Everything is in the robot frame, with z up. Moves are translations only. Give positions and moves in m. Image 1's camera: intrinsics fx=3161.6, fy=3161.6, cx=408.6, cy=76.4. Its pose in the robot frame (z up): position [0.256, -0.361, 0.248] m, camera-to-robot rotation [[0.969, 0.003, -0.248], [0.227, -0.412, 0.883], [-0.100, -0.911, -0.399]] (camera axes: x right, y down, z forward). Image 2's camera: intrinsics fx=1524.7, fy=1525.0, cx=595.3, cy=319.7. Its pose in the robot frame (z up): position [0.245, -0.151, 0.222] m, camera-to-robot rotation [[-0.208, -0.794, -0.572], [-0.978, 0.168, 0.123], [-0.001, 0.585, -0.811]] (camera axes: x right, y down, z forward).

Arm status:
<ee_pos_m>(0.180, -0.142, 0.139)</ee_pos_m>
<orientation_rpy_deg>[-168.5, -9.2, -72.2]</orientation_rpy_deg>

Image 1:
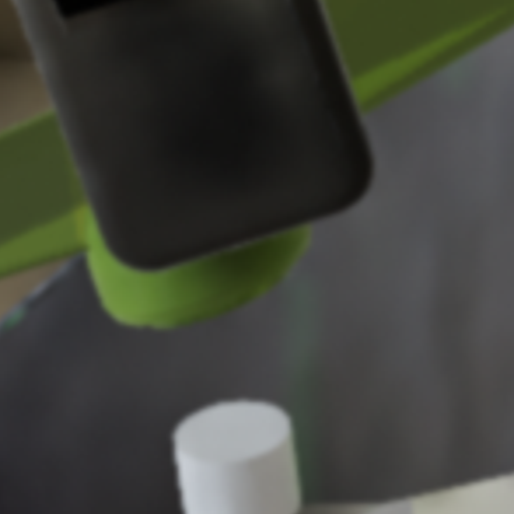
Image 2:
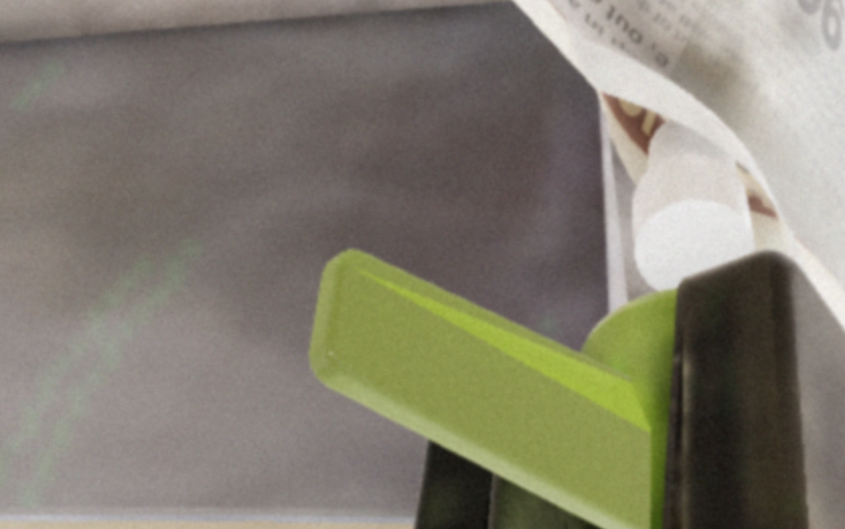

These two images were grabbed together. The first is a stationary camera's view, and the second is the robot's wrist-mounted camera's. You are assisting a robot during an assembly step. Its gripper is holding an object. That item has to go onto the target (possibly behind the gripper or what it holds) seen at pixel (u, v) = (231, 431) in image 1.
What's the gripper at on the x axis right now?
0.180
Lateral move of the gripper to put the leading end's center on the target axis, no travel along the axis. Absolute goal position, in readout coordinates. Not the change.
(0.180, -0.142, 0.139)
